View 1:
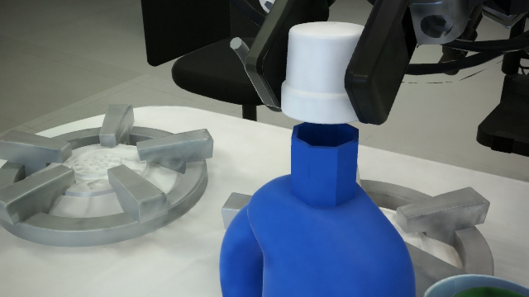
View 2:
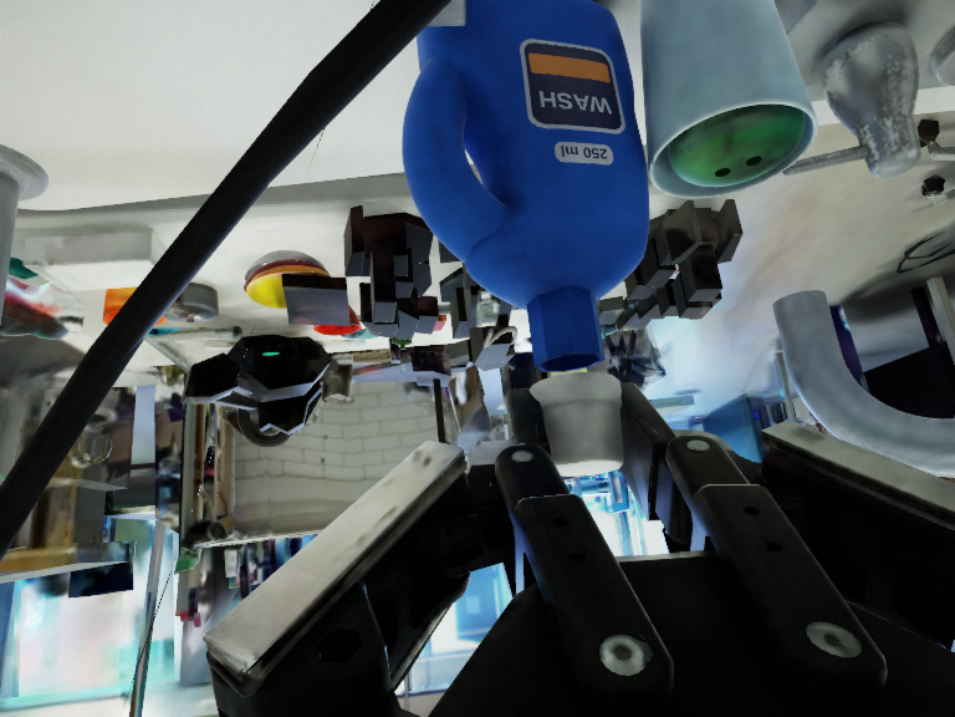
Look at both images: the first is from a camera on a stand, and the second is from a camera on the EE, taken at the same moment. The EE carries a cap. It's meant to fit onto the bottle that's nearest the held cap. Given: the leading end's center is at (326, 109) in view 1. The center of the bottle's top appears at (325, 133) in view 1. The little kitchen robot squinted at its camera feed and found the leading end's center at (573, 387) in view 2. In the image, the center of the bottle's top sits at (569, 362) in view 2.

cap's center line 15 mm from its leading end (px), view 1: (328, 57)
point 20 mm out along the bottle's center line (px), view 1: (327, 67)
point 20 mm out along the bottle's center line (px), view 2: (580, 432)
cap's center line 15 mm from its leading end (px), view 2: (579, 440)
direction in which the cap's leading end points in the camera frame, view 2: [-0.05, -0.93, 0.37]
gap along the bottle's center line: 7 mm
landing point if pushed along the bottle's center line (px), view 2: (570, 362)
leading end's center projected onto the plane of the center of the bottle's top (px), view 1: (325, 133)

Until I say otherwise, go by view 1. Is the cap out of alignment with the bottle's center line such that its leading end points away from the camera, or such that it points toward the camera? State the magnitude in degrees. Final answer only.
6° toward

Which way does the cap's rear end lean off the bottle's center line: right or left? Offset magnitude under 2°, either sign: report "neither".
neither
